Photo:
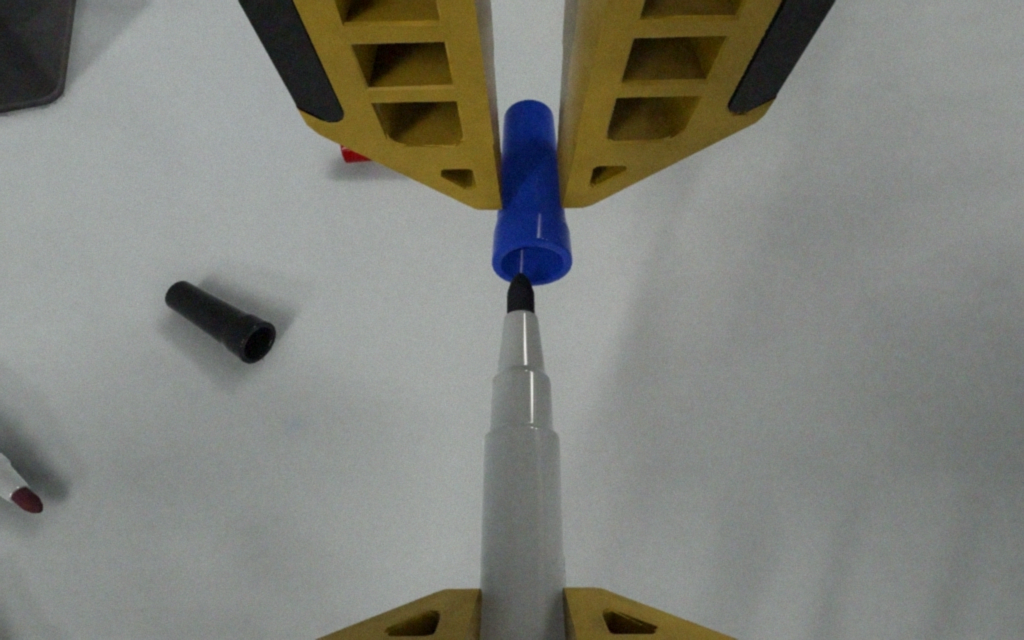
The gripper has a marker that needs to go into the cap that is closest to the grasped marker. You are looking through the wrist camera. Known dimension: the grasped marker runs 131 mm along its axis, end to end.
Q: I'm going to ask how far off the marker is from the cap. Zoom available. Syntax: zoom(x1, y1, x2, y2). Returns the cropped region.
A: zoom(330, 160, 600, 430)
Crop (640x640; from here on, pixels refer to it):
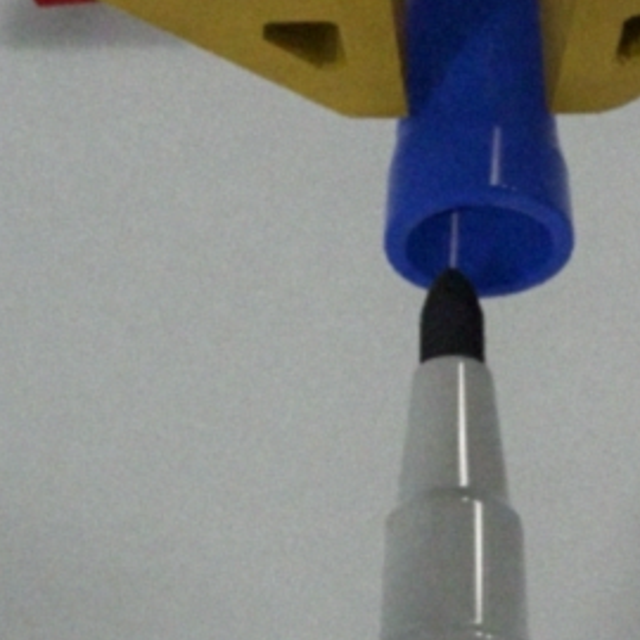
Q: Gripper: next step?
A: Shift the marker 2.0 mm right. Then push it straight in.
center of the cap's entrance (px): (479, 249)
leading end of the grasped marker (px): (451, 270)
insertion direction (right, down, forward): [-0.01, -0.87, 0.49]
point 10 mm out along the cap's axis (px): (482, 369)
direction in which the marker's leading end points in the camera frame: [0.00, -0.87, 0.49]
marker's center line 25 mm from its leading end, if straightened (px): (456, 597)
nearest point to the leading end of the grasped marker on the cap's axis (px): (479, 272)
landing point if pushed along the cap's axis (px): (451, 247)
